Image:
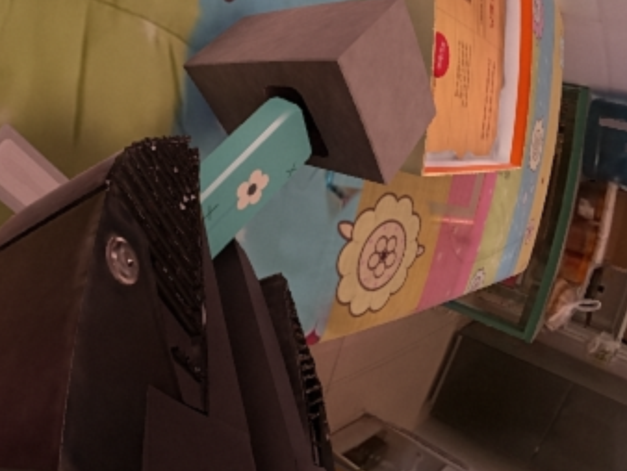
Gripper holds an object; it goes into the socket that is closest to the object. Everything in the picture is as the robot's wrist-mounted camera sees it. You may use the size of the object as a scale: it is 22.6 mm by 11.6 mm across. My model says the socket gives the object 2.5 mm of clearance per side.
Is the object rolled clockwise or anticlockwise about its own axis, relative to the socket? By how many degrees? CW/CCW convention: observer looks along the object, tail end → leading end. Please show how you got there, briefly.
Across its leading end, its midline runs from (282, 118) to (308, 130)
Matched to the socket, that would run from (284, 121) to (307, 126)
So it's rolled about 16° clockwise
Answer: Clockwise, 16°
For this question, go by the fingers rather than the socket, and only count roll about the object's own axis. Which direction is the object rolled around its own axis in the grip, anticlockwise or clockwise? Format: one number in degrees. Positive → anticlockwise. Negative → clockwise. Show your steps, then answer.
Across its leading end, its midline runs from (282, 118) to (308, 130)
Square in the fingers, that would run from (283, 120) to (308, 127)
So it's rolled about 12° clockwise
Answer: -12
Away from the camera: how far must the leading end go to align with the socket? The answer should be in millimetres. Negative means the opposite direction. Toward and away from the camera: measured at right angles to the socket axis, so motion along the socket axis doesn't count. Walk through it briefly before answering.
Leading end at (295, 123), socket at (296, 122)
Gap along the axis ≈ 0.5 mm
Pushed straight in, it lands at (296, 122)
Its miss has a component of 0.3 px further from the camera
Scale that way ≈ 1.62 px/mm
Offset = 0.3 / 1.62 = 0.2 mm
Answer: -0.2
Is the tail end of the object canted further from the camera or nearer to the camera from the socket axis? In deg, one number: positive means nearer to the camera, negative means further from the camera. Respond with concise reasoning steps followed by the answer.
Leading end at (295, 123)
30 mm back along its center line: (228, 190)
If it were straight, that would be at (231, 191)
The difference has a component of 1.2 px further from the camera
At about 1.02 px/mm, that's 1.2 / 1.02 = 1.2 mm
Its tail end leans asin(1.2 / 30) = 2° that way, so its leading end points nearer to the camera
Answer: -2
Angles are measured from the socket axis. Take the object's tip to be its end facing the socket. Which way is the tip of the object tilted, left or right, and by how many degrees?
Right, 2 degrees
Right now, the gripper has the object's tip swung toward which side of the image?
Right
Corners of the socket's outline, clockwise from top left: (259, 85), (297, 86), (332, 159), (295, 151)
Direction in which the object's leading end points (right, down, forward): [0.68, -0.70, 0.23]
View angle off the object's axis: 62°
